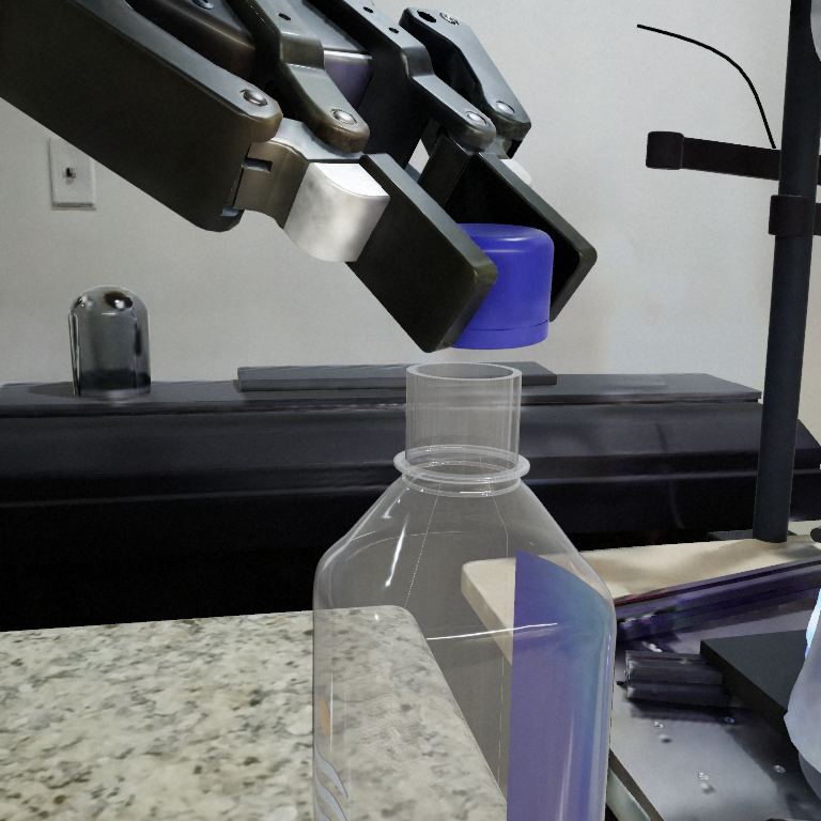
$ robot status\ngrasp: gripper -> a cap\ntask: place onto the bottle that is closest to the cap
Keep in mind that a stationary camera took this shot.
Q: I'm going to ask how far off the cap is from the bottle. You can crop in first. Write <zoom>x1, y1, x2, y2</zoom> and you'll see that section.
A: <zoom>360, 230, 590, 460</zoom>
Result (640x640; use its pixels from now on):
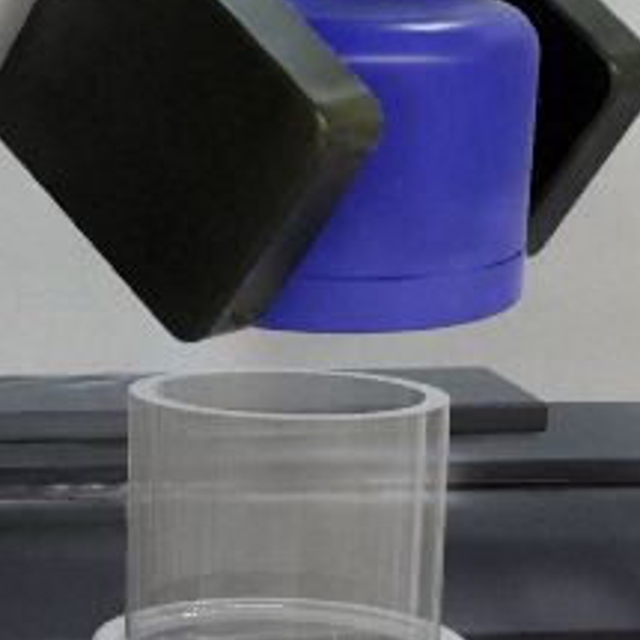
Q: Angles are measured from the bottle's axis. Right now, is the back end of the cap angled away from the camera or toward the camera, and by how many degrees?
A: Toward the camera, 7 degrees
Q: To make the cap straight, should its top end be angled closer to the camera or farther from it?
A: It should be angled farther from the camera.
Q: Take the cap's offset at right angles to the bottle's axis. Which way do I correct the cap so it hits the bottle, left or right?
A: left
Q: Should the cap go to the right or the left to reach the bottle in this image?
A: The left
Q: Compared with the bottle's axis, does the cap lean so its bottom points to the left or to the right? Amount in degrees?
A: 0°
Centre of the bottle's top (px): (289, 392)
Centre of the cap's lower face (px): (329, 287)
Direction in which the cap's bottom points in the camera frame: [-0.01, 0.95, 0.32]
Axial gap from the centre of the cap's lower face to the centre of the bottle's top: 8 mm
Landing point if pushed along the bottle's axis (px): (325, 393)
